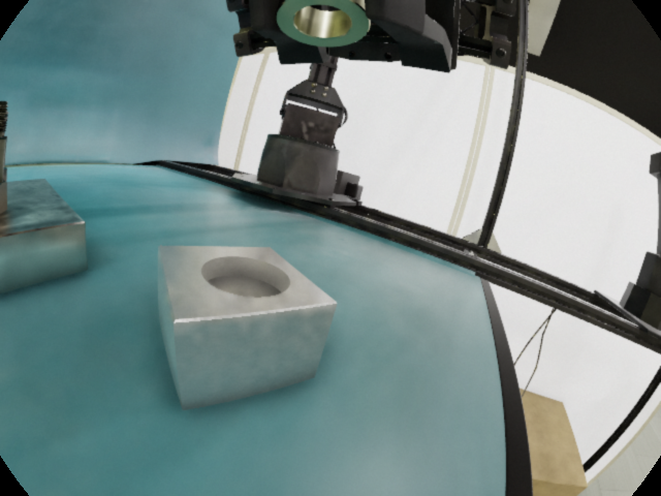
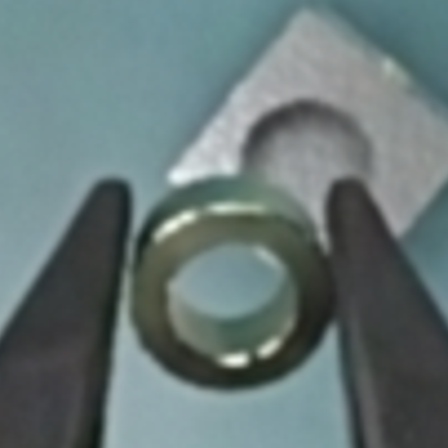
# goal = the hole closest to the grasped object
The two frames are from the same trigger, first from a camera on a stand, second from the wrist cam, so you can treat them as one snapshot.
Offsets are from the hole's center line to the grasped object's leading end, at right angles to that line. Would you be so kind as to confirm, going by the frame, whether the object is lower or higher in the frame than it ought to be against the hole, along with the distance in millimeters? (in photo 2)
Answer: Higher, 4 mm
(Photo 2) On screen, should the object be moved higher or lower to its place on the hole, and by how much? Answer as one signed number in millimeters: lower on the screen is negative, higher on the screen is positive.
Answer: -4 mm
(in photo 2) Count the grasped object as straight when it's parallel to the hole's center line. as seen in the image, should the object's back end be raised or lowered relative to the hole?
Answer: it should be raised.
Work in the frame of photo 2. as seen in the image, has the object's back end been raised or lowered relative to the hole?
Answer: it's been lowered.
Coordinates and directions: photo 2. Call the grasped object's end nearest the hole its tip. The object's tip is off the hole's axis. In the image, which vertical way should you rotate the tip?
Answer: Down
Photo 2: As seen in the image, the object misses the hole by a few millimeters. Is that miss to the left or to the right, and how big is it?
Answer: To the left, 6 mm
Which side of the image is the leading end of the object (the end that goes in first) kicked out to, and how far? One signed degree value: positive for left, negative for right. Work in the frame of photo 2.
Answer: 10°
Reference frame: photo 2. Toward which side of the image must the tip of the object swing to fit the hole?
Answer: Right
